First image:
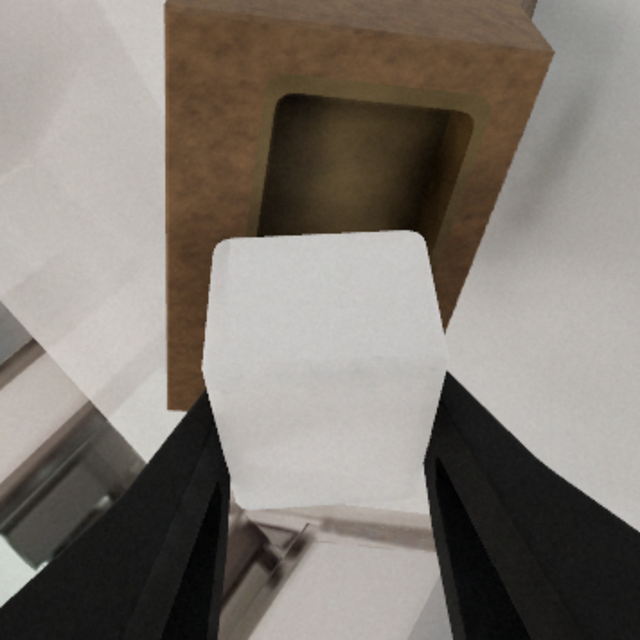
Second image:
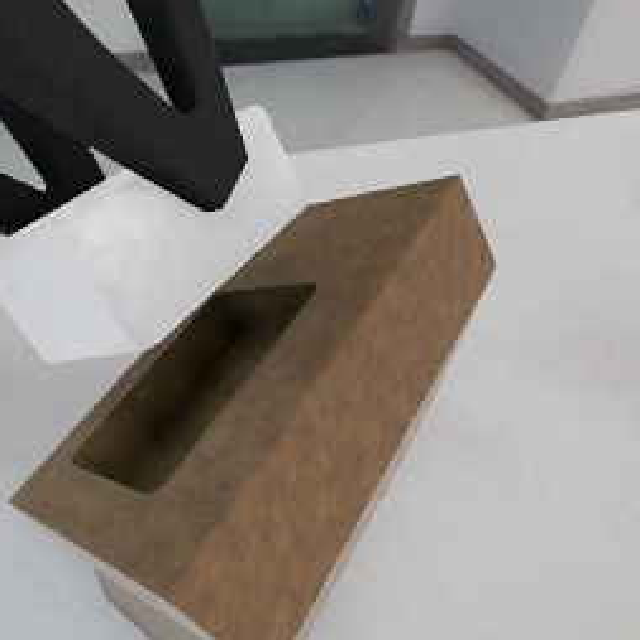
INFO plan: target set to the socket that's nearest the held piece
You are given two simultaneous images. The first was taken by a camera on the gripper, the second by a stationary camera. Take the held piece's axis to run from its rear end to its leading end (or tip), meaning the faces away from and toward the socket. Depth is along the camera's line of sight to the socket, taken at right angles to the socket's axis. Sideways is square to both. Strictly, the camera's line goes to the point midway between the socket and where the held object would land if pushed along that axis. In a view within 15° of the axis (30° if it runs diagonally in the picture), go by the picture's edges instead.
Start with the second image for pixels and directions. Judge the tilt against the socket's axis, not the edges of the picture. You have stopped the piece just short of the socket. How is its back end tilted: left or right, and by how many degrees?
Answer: Right, 7°
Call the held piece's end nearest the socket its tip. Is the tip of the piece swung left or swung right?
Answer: It's swung left.
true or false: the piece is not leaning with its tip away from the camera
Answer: true
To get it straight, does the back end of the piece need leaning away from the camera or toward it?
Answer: Toward the camera
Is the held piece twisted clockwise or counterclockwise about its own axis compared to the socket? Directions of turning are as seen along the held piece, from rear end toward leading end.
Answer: counterclockwise
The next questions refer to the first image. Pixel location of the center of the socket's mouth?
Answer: x=348, y=227
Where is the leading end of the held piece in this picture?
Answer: x=319, y=325
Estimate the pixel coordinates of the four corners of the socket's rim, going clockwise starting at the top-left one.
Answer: x=269, y=90, x=479, y=113, x=407, y=328, x=245, y=317
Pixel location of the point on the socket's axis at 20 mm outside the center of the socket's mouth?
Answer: x=356, y=303
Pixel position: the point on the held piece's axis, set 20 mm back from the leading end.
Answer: x=323, y=432
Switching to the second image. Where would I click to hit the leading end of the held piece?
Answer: x=187, y=280
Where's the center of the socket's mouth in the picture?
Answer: x=195, y=371
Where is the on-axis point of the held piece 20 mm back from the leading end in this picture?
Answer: x=133, y=189
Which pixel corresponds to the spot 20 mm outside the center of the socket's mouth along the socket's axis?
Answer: x=136, y=302
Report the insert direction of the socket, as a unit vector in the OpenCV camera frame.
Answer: [0.49, 0.71, 0.51]
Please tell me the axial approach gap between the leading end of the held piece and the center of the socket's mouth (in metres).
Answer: 0.0176 m
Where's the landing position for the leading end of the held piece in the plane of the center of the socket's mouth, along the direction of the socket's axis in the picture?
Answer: x=234, y=342
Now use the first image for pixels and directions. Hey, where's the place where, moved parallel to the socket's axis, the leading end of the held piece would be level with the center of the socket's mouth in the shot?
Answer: x=316, y=259
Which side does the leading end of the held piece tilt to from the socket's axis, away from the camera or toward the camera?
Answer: toward
